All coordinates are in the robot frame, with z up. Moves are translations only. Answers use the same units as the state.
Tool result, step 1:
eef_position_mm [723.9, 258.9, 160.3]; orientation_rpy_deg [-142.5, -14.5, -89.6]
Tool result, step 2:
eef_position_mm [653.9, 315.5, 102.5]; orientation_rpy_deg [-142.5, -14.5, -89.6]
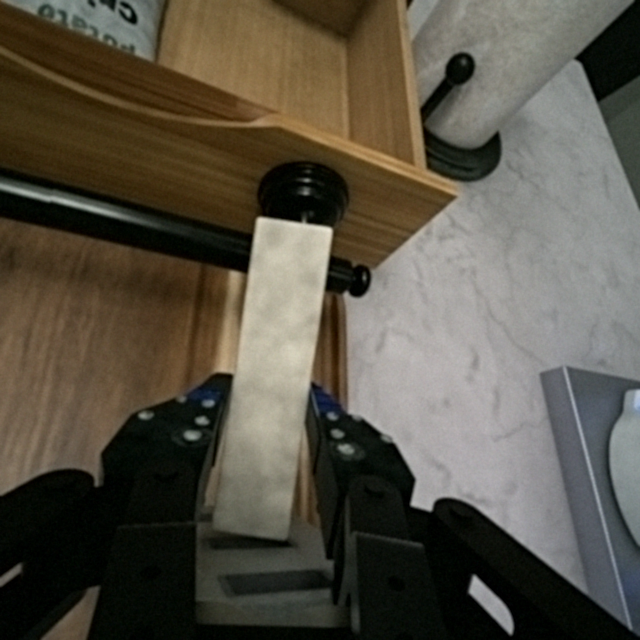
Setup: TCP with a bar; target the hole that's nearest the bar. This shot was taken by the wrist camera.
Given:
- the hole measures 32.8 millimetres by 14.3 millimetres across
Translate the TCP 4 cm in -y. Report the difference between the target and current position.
[0.0, -40.0, 0.0]

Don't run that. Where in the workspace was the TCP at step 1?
[723.9, 258.9, 160.3]

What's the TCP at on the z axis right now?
102.5 mm
